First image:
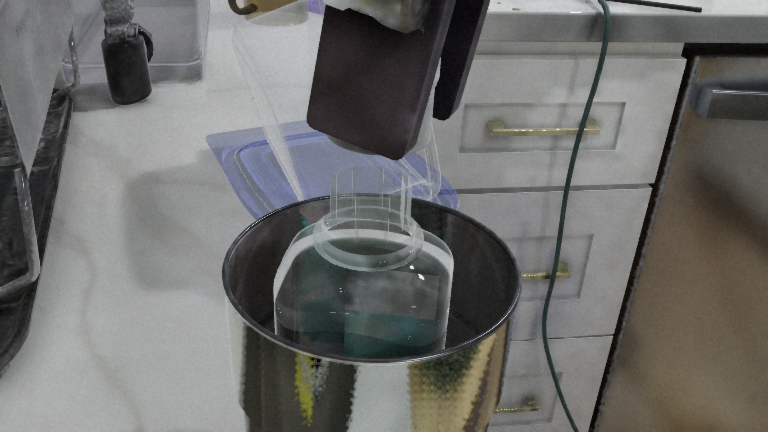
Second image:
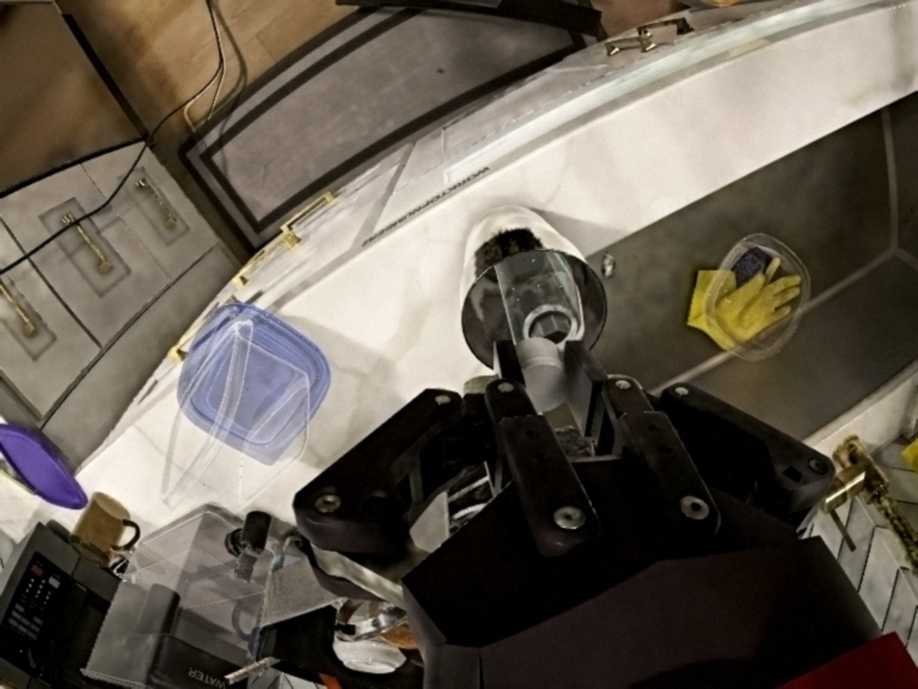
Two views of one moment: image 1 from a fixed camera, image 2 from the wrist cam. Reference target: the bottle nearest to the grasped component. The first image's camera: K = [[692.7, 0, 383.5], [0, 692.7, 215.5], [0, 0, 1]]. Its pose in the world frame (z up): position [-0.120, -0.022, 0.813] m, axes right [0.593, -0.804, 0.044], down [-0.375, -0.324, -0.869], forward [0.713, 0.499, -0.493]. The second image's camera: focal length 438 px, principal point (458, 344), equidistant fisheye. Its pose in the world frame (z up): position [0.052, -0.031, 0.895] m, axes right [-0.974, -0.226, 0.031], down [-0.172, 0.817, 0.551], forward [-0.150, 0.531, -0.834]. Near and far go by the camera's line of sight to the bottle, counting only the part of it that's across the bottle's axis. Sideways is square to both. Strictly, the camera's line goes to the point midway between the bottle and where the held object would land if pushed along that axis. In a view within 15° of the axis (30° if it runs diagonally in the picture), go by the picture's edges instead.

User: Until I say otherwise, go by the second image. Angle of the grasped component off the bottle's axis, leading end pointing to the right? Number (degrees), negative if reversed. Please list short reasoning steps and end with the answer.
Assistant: Leading end at (533, 361)
10 mm back along its center line: (537, 375)
If it were straight, that would be at (537, 376)
The difference has a component of 0.2 px to the left
At about 2.58 px/mm, that's 0.2 / 2.58 = 0.1 mm
Its back end leans asin(0.1 / 10) = 1° that way, so its leading end points to the right
=> +1

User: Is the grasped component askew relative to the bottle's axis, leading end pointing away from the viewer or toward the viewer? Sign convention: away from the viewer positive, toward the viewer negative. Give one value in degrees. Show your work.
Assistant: Leading end at (533, 361)
10 mm back along its center line: (537, 375)
If it were straight, that would be at (537, 376)
The difference has a component of 0.5 px toward the viewer
At about 2.0 px/mm, that's 0.5 / 2.0 = 0.2 mm
Its back end leans asin(0.2 / 10) = 1° that way, so its leading end points away from the viewer
=> +1

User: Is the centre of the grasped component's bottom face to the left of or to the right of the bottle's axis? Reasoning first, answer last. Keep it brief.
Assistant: Leading end at (533, 361), bottle at (556, 346)
Gap along the axis ≈ 5.8 mm
Pushed straight on, it lands at (531, 353)
Its miss has a component of 26.5 px to the left
Scale that way ≈ 2.4 px/mm
Offset = 26.5 / 2.4 = 11.0 mm
=> left

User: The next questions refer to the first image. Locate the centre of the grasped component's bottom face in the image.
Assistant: (378, 134)

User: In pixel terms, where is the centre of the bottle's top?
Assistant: (370, 180)

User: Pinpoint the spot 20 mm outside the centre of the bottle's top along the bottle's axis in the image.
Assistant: (373, 89)

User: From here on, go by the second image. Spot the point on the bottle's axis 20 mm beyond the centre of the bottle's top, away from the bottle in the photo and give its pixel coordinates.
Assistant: (567, 375)

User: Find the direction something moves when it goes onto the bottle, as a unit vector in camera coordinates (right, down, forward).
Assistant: [-0.03, -0.55, 0.83]

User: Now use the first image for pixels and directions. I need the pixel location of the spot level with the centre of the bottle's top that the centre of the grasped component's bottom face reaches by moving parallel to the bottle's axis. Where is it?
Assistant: (377, 158)
